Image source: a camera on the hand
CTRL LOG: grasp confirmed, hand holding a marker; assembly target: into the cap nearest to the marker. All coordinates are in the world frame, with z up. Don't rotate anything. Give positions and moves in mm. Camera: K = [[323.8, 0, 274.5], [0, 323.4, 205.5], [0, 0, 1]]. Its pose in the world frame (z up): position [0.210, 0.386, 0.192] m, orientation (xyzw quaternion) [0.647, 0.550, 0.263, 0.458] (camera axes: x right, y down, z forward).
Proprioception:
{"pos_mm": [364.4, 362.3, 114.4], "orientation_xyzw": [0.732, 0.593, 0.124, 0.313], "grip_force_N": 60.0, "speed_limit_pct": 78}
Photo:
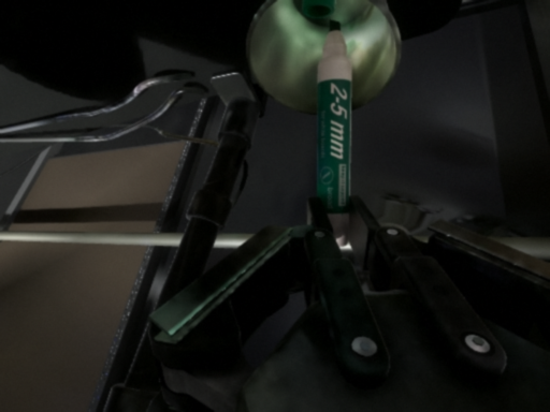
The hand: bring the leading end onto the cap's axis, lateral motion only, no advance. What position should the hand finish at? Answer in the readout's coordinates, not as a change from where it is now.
[365.7, 353.9, 112.9]
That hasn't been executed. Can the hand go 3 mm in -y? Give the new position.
[364.4, 359.3, 114.4]
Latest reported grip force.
60.0 N
